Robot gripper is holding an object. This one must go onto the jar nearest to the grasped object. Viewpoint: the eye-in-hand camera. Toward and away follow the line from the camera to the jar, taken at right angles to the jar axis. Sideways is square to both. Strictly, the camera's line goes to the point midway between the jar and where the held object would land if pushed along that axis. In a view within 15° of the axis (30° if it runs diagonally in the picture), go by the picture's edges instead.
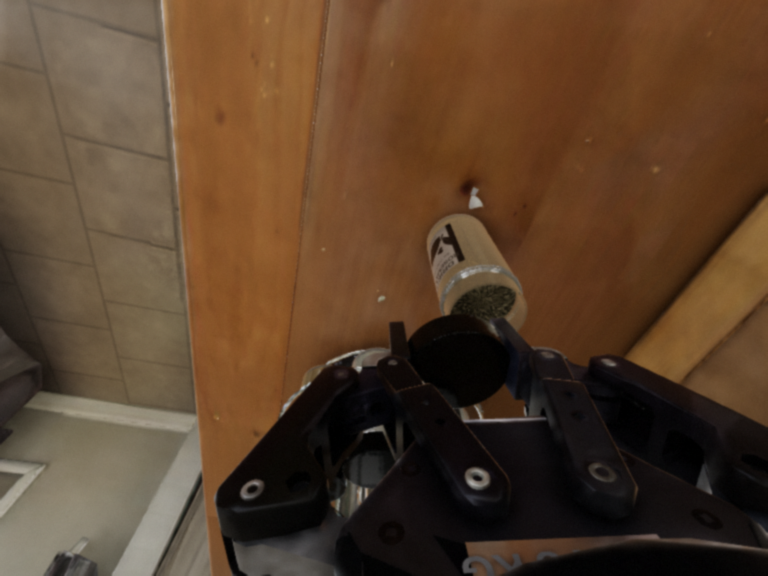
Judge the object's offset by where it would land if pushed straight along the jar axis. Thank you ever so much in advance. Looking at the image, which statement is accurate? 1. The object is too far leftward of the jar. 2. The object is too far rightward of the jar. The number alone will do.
1
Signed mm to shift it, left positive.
-21 mm
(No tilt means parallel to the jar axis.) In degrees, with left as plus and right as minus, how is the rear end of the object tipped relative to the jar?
-3°
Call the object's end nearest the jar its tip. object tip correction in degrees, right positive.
3
